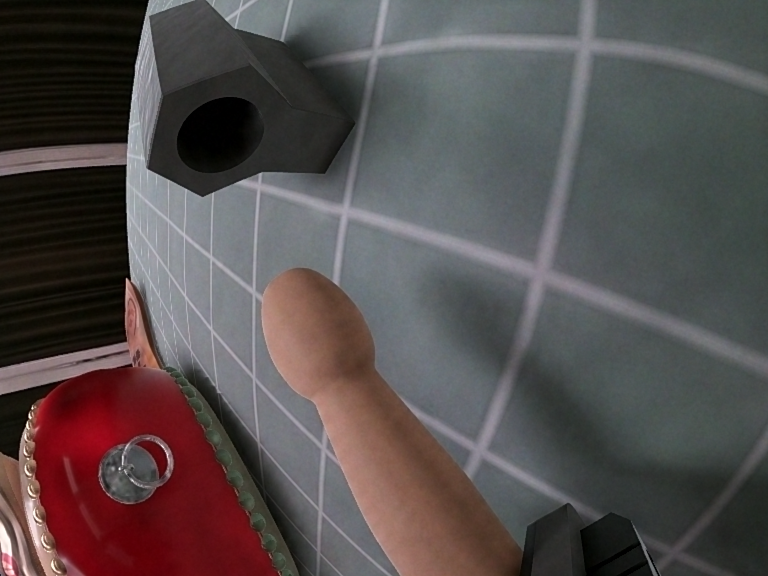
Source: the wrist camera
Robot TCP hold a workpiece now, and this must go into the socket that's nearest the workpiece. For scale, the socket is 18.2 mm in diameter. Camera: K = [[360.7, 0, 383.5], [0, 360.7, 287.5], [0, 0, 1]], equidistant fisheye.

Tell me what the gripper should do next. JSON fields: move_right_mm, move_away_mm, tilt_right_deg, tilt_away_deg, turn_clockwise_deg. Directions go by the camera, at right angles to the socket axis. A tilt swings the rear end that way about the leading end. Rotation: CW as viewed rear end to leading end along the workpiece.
{"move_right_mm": 0.3, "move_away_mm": -2.5, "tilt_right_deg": -1, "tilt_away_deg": 1, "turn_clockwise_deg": 0}

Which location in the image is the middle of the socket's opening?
[221, 137]

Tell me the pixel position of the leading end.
[285, 278]

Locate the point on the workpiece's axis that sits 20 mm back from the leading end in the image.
[351, 396]

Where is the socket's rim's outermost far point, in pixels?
[234, 167]

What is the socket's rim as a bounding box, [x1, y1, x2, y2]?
[176, 96, 264, 173]

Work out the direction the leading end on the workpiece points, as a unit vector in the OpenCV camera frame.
[-0.52, -0.78, 0.33]

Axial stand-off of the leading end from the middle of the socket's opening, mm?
33.8 mm

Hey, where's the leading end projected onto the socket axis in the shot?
[283, 270]
